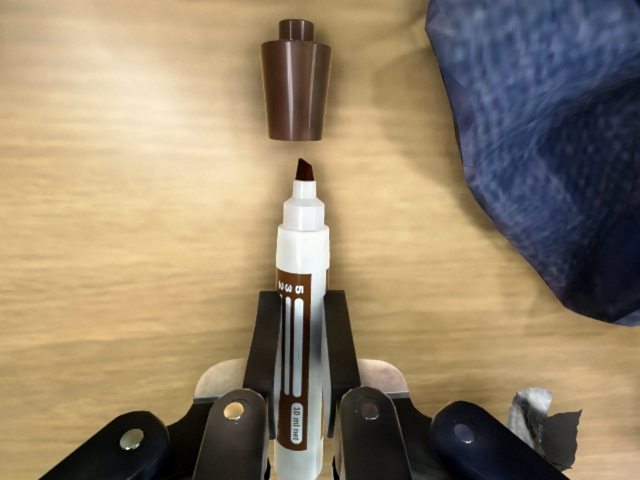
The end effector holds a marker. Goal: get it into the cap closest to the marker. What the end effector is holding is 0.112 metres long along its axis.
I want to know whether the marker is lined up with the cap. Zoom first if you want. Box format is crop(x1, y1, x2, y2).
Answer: crop(200, 90, 380, 270)
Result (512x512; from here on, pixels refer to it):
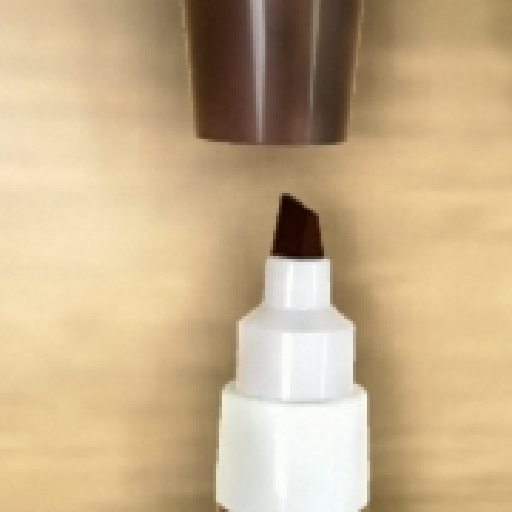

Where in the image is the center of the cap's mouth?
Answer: (271, 139)

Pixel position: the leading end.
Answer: (296, 194)

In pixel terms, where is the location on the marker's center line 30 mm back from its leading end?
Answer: (290, 469)

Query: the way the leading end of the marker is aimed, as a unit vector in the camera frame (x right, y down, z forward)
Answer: [0.03, -0.97, -0.25]

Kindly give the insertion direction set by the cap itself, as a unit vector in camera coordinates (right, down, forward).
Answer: [0.03, -0.94, -0.35]

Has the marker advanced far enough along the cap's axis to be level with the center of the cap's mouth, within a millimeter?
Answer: no

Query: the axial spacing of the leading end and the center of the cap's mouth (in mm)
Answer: 5.7 mm

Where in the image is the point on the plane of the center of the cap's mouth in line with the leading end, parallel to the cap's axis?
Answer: (297, 138)

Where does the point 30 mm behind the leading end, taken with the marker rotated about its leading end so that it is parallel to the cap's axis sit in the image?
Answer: (291, 460)

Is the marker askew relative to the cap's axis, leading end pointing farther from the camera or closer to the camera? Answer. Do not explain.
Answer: farther

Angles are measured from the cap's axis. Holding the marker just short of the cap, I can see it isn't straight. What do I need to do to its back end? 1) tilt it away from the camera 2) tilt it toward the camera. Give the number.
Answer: 1

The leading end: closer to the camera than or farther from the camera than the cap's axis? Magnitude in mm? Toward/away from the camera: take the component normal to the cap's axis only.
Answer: Can't tell exactly from this view: somewhere between 5.0 mm closer and 11.0 mm farther. I'd look again from closer, or from another side.
